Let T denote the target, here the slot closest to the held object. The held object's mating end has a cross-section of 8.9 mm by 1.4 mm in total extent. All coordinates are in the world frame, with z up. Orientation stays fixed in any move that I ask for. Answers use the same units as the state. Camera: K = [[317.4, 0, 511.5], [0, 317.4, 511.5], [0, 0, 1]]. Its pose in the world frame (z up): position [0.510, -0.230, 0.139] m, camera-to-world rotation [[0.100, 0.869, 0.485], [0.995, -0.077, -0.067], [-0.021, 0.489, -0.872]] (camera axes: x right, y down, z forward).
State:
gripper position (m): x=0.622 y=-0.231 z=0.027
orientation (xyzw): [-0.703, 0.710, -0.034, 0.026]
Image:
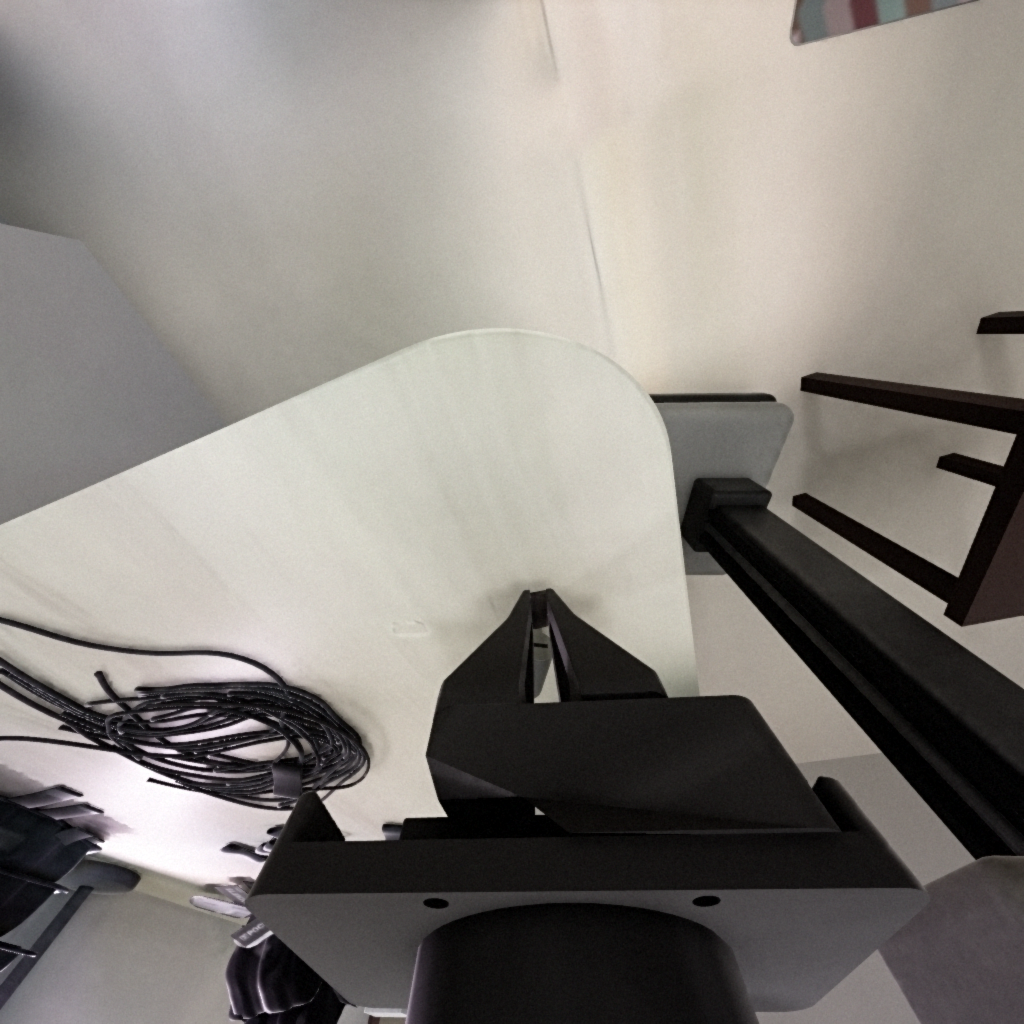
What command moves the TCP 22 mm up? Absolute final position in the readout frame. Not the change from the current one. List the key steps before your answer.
Now at x=0.622 y=-0.231 z=0.027
Move by x=0.000 y=0.000 z=0.022
x: 0.622 + 0.000 = 0.622
y: -0.231 + 0.000 = -0.231
z: 0.027 + 0.022 = 0.049
Answer: x=0.622 y=-0.231 z=0.049
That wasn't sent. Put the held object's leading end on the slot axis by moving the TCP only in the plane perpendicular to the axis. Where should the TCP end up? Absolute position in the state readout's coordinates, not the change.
x=0.623 y=-0.229 z=0.025
